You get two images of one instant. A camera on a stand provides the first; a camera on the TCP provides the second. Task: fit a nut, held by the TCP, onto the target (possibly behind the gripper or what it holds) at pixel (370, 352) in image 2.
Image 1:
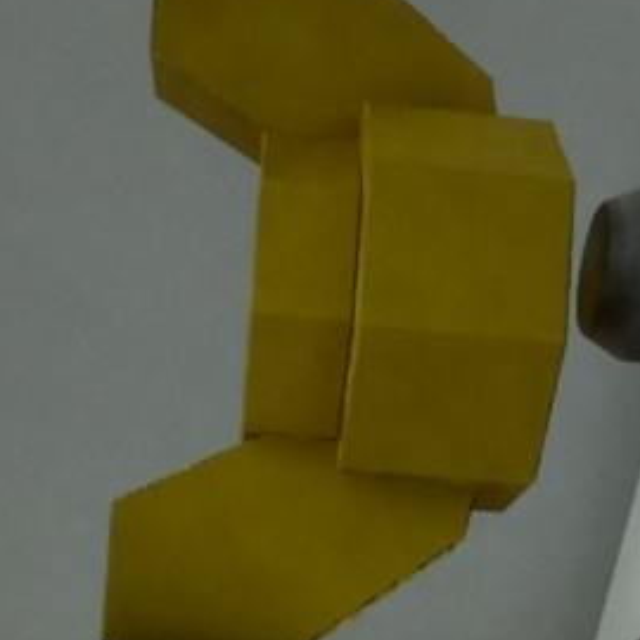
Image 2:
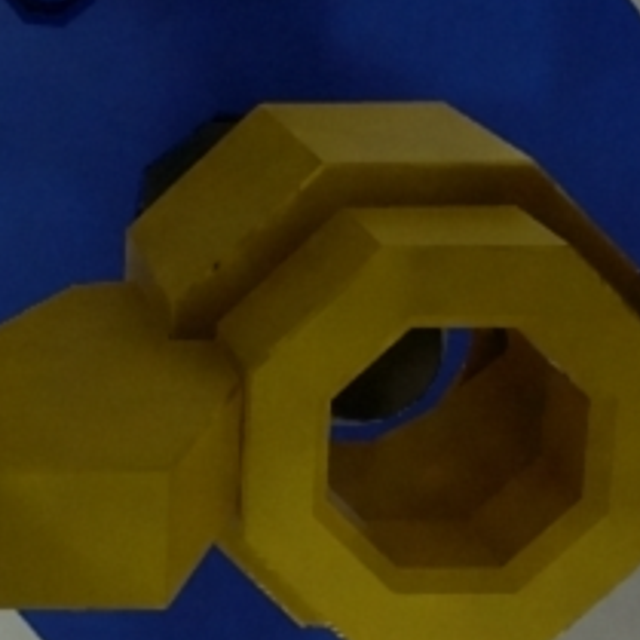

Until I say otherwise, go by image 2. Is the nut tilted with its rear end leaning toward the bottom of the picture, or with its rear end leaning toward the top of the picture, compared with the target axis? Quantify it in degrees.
Down, 1°

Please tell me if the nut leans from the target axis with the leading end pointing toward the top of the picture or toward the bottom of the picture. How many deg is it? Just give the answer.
Up, 1°

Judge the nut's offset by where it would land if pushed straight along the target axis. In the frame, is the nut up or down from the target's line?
It's up from the line in the frame.

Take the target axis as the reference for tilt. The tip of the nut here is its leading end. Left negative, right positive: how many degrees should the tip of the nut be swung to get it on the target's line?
-2°

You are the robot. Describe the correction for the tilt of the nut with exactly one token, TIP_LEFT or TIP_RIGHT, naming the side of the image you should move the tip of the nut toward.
TIP_LEFT
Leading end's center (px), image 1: (532, 325)
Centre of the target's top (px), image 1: (591, 269)
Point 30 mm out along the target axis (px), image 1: (268, 228)
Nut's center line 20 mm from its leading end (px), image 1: (324, 306)
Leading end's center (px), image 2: (338, 311)
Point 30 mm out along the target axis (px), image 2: (532, 517)
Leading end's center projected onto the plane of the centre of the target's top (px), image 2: (321, 294)
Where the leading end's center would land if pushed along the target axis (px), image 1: (574, 330)

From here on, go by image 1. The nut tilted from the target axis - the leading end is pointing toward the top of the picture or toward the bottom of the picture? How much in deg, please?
Up, 2°

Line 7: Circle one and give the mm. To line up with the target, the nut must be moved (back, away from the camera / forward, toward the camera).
Forward, toward the camera, 3.3 mm
